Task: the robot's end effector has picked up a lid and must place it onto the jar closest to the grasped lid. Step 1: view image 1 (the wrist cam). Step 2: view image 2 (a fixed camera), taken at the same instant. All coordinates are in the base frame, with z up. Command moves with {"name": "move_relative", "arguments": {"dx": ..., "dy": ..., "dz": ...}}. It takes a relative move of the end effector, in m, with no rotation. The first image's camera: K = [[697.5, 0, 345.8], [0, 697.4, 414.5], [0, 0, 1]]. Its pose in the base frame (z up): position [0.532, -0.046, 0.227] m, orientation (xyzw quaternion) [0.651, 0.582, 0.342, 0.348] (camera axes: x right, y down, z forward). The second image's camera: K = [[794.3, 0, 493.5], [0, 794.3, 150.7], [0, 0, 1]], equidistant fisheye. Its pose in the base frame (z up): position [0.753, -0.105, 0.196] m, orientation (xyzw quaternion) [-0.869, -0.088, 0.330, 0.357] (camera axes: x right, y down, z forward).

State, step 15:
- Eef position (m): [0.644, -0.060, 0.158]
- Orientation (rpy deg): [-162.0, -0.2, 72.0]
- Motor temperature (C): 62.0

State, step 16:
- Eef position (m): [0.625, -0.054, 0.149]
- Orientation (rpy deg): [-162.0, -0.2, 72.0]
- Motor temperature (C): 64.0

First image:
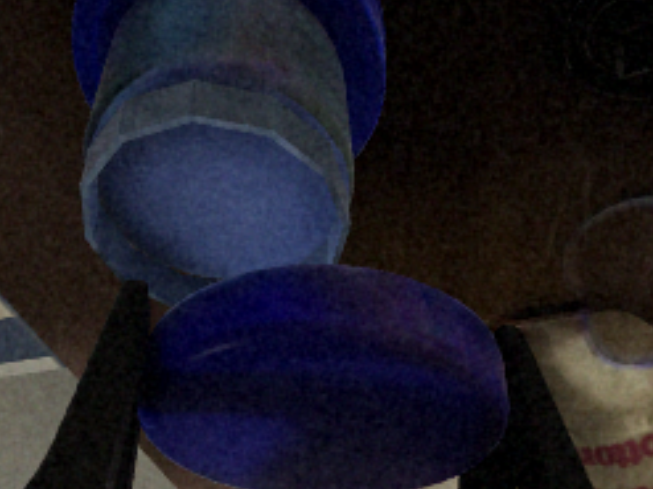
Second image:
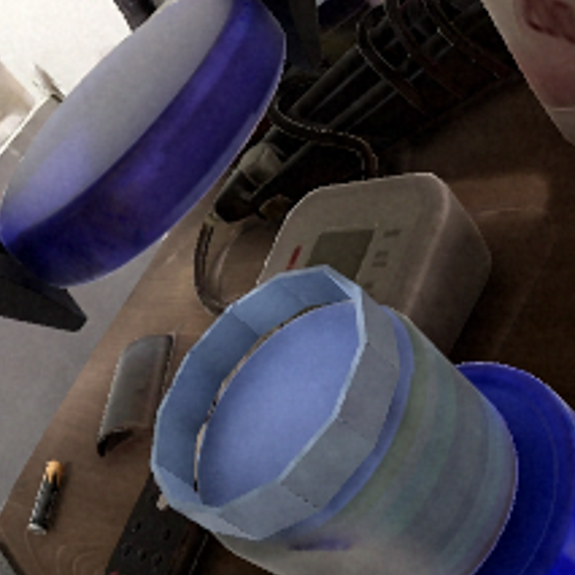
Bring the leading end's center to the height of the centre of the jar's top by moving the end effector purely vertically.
{"name": "move_relative", "arguments": {"dx": 0.000, "dy": 0.000, "dz": -0.038}}
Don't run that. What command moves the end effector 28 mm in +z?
{"name": "move_relative", "arguments": {"dx": 0.000, "dy": 0.000, "dz": 0.028}}
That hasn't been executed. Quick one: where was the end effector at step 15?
[0.644, -0.060, 0.158]
